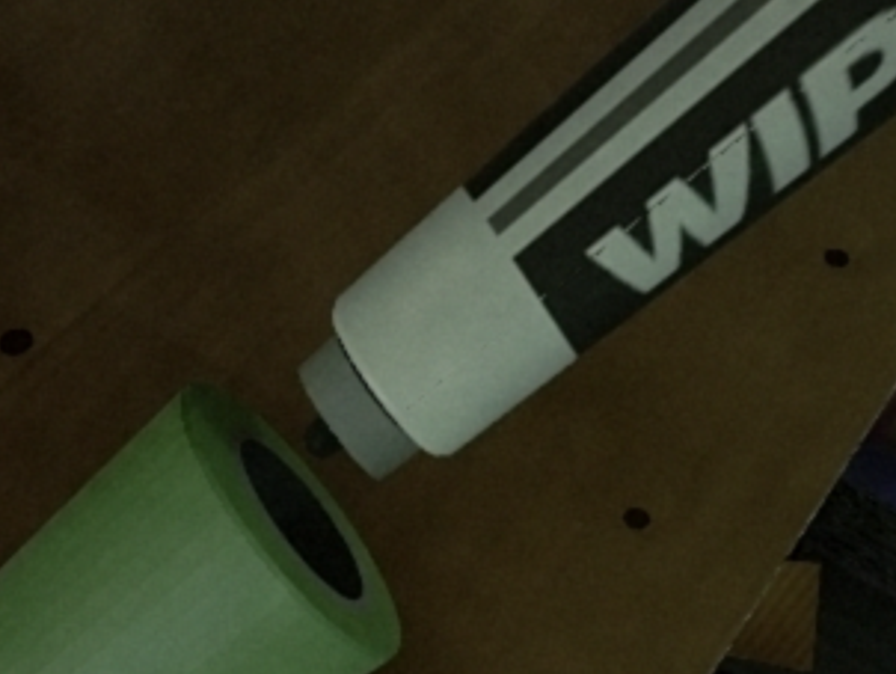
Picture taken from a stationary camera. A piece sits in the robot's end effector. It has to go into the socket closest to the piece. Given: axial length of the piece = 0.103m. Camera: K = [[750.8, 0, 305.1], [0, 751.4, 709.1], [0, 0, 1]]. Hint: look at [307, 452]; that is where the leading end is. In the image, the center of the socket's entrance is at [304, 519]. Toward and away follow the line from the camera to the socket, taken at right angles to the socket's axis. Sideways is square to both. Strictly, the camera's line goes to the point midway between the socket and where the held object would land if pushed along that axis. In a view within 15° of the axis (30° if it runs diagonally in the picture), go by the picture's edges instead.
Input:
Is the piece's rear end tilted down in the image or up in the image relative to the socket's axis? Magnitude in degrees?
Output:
0°
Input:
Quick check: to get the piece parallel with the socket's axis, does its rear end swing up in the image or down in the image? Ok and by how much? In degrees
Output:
0°
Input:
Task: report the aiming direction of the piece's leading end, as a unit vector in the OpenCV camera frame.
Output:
[-0.76, 0.50, 0.40]
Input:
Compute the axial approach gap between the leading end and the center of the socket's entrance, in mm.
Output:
5
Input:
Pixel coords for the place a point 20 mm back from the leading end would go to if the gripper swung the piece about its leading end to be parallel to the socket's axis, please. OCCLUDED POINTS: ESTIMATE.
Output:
[478, 305]
